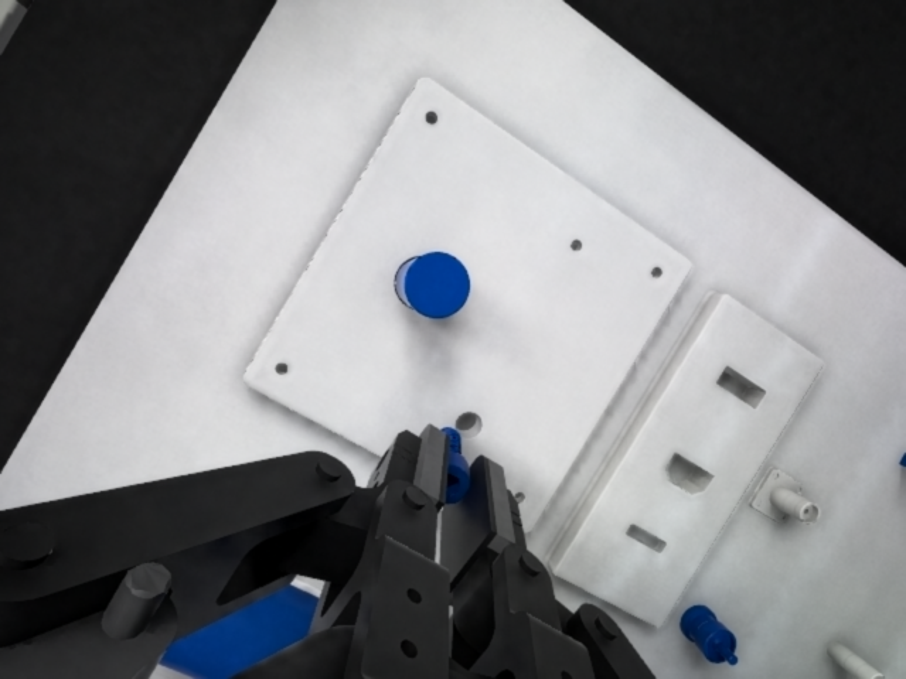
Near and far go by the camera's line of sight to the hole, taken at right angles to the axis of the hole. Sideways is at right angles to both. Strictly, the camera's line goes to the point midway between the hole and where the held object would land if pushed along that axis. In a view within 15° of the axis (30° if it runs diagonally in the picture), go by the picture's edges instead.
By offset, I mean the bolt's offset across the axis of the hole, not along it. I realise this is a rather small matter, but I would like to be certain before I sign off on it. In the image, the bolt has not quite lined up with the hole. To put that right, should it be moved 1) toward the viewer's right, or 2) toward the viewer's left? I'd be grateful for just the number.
1
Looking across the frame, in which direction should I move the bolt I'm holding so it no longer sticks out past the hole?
To the right.
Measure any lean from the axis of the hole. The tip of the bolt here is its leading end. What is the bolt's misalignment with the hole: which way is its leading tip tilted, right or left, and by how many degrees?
Right, 12 degrees
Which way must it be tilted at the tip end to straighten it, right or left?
left
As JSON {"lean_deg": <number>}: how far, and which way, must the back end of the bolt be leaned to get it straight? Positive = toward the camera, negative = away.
{"lean_deg": 4}
